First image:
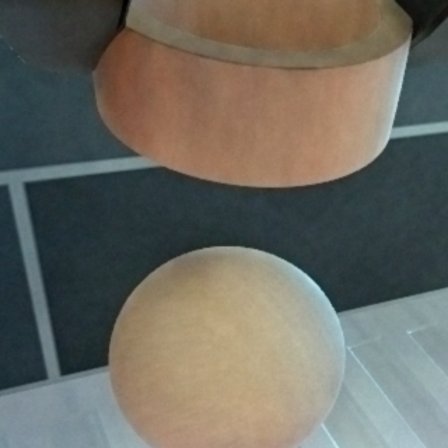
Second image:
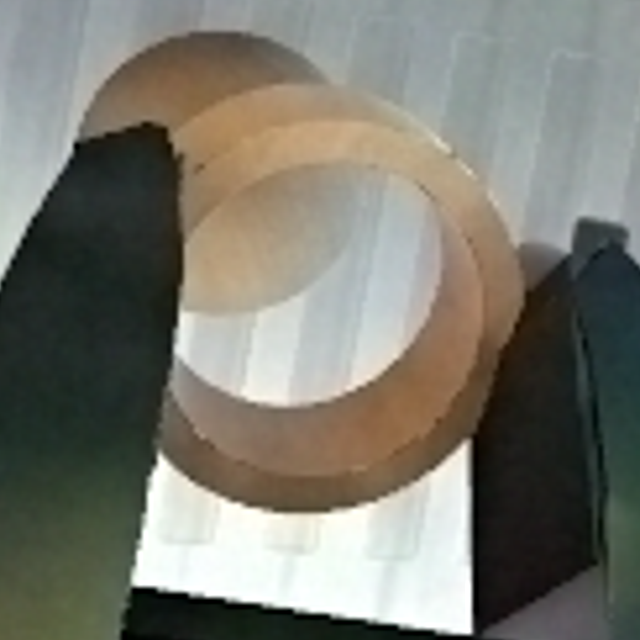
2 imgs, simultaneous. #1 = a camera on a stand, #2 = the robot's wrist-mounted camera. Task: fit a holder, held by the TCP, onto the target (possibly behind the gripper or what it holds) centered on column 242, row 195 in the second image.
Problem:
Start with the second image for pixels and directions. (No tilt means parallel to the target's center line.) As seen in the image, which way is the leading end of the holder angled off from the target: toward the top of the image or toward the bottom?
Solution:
top

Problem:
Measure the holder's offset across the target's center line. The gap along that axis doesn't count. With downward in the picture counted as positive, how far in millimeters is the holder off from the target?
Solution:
+2.6 mm

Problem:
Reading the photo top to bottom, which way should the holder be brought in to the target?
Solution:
Toward the top

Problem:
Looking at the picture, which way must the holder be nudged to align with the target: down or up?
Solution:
Up

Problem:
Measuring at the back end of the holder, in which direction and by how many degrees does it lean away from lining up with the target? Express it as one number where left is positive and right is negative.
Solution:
+2.0°

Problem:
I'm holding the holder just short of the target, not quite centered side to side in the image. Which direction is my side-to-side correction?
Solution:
Leftward.

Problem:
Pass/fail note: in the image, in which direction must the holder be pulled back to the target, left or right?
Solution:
Left

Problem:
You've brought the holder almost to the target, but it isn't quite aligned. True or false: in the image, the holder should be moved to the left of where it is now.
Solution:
True
